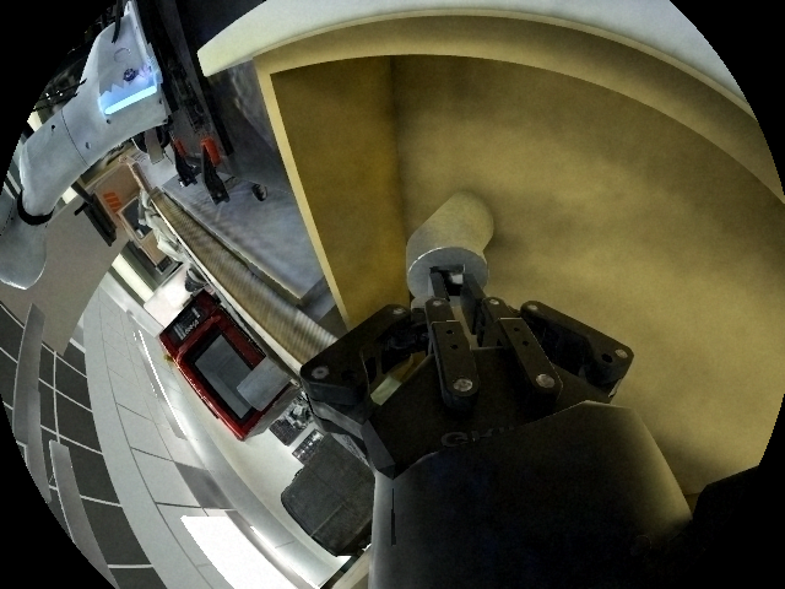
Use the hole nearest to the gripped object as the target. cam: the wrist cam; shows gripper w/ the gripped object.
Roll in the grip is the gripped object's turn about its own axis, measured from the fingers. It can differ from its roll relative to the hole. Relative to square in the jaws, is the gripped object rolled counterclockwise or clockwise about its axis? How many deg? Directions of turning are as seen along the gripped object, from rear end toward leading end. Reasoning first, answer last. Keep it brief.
Across its leading end, its midline runs from (436, 282) to (463, 283)
Square in the fingers, that would run from (436, 282) to (463, 282)
So it's rolled about 1° clockwise
Final answer: Clockwise, 1°
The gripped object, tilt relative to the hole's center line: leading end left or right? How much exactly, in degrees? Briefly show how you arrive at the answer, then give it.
Leading end at (449, 282)
10 mm back along its center line: (451, 293)
If it were straight, that would be at (451, 294)
The difference has a component of 0.1 px left
At about 1.62 px/mm, that's 0.1 / 1.62 = 0.1 mm
Its rear end leans asin(0.1 / 10) = 1° that way, so its leading end points right
Final answer: Right, 1°
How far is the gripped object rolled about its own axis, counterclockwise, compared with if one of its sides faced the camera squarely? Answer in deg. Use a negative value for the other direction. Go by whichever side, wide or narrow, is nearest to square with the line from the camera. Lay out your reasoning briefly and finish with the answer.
Across its leading end, its midline runs from (436, 282) to (463, 283)
Square to the camera, that would run from (436, 285) to (463, 280)
So it's rolled about 14° clockwise
Final answer: -14
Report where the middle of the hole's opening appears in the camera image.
(448, 280)
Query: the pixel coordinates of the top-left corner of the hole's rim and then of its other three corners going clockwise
(429, 267), (465, 263), (465, 292), (432, 295)
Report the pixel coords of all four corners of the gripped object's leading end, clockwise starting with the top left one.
(437, 269), (465, 269), (460, 295), (434, 294)
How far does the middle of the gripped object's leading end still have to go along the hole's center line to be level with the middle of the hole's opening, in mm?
4.1 mm
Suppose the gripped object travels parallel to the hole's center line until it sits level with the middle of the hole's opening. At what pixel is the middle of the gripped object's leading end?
(449, 278)
